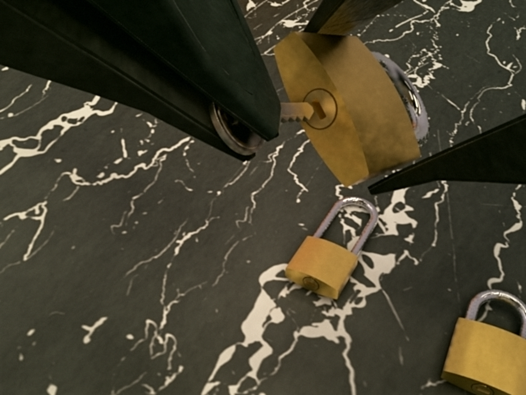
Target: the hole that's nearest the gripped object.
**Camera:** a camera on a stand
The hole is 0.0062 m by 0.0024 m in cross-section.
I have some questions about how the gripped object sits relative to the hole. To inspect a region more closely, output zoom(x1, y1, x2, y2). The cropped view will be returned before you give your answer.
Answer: zoom(260, 60, 360, 160)
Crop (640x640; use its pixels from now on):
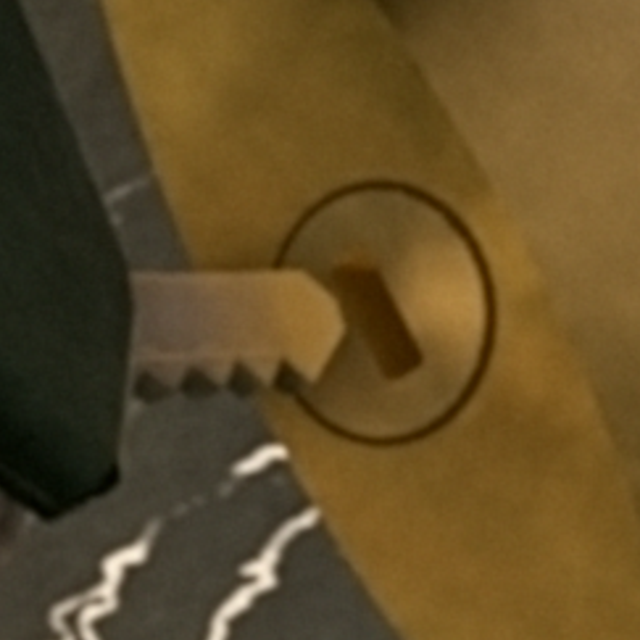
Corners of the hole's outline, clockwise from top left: (325,268), (363,240), (429,361), (390,388)
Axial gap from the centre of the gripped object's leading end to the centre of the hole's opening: 3.6 mm
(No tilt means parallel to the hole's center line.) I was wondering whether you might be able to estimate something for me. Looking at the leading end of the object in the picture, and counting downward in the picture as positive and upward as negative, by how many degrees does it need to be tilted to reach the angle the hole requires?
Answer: -3°
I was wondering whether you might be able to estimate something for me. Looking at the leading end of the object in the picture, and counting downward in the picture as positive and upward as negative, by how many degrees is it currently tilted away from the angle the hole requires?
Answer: +3°
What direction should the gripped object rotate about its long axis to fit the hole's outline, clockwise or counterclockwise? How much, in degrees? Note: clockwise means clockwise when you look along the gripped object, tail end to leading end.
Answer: 7° counterclockwise
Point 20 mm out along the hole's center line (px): (126,349)
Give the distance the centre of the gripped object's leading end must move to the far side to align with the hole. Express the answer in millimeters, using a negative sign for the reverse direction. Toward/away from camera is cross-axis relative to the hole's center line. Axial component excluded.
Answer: -0.6
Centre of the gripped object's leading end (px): (324,318)
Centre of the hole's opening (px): (376,314)
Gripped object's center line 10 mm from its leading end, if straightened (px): (201,335)
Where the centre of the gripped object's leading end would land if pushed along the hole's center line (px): (365,312)
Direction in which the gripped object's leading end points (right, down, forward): [0.60, -0.15, 0.79]
